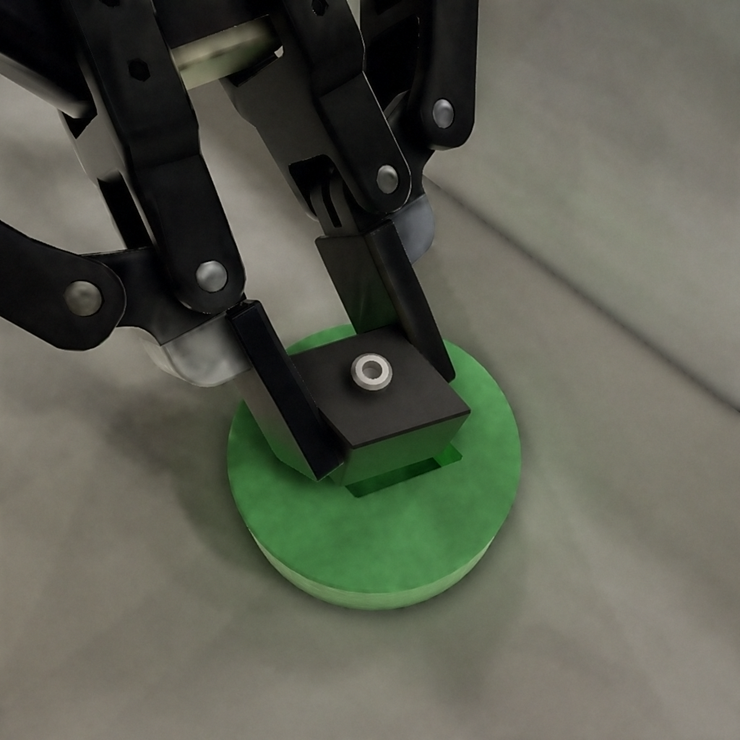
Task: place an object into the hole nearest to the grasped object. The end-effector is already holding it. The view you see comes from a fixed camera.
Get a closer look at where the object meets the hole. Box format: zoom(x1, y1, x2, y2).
zoom(200, 230, 590, 620)
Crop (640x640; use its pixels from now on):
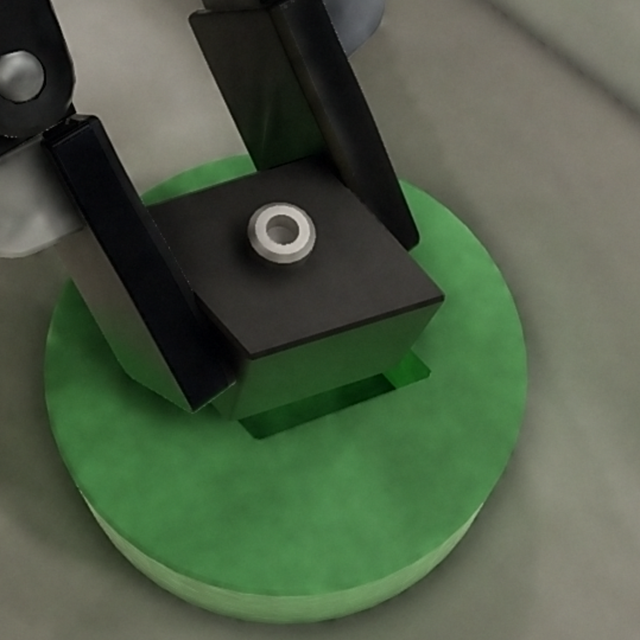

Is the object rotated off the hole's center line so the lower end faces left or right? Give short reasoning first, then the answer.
Lower end at (259, 332)
20 mm back along its center line: (279, 272)
If it were straight, that would be at (256, 262)
The difference has a component of 22.4 px right
At about 8.16 px/mm, that's 22.4 / 8.16 = 2.7 mm
Its top leans asin(2.7 / 20) = 8° that way, so its lower end points left
Answer: Left

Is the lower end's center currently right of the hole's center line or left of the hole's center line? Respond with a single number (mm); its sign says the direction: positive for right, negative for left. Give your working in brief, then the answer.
Lower end at (259, 332), hole at (285, 344)
Gap along the axis ≈ 9.6 mm
Pushed straight in, it lands at (260, 360)
Its miss has a component of 25.0 px left
Scale that way ≈ 6.72 px/mm
Offset = 25.0 / 6.72 = 3.7 mm
Answer: -3.7

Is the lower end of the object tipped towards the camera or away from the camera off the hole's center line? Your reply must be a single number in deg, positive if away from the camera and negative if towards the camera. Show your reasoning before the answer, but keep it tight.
Lower end at (259, 332)
20 mm back along its center line: (279, 272)
If it were straight, that would be at (256, 262)
The difference has a component of 8.9 px towards the camera
At about 7.13 px/mm, that's 8.9 / 7.13 = 1.2 mm
Its top leans asin(1.2 / 20) = 3° that way, so its lower end points away from the camera
Answer: 3

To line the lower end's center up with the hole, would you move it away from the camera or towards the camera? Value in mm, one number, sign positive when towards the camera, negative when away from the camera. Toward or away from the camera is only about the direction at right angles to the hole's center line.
-2.4

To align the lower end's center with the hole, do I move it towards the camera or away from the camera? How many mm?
Away, 2.4 mm

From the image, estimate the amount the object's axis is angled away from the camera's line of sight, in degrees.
23°

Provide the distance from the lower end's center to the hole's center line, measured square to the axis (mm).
4.4 mm
